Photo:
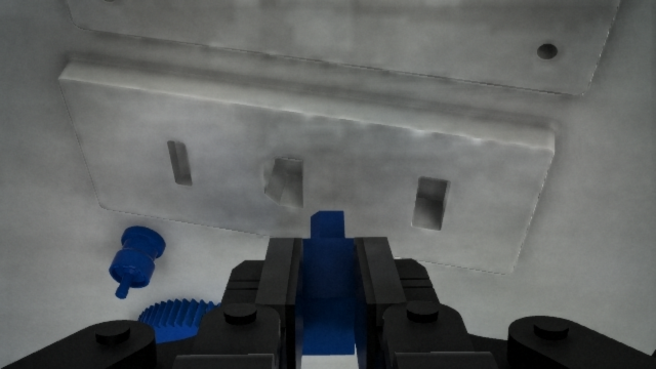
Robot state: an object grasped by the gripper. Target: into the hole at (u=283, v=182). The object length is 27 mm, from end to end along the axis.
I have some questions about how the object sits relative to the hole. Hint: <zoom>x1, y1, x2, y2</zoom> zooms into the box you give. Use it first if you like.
<zoom>130, 59, 440, 369</zoom>
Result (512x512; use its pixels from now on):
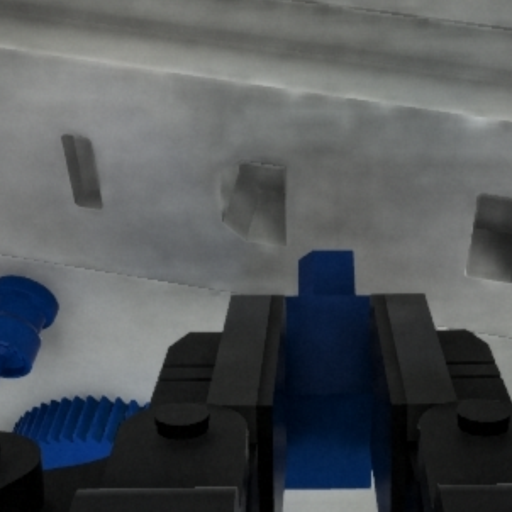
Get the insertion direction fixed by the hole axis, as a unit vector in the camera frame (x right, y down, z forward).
[0.19, -0.74, 0.64]
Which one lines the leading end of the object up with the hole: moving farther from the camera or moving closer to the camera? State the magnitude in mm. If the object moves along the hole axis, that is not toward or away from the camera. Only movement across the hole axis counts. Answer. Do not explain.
3 mm farther
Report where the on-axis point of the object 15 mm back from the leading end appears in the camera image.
[327, 372]
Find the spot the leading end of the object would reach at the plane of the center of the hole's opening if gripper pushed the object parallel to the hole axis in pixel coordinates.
[343, 215]
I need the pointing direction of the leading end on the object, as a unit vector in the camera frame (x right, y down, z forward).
[-0.02, -0.70, 0.72]
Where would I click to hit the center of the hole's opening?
[253, 204]
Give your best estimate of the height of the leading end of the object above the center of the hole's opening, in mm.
14
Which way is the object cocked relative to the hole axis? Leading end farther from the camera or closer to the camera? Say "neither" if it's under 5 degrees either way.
farther
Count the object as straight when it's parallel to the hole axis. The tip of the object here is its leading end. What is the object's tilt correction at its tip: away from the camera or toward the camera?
The tip needs 7° toward the camera.
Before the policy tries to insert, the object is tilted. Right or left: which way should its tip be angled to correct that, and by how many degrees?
Right, 11 degrees
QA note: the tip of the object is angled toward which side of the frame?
Left
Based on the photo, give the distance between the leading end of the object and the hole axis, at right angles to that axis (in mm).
14
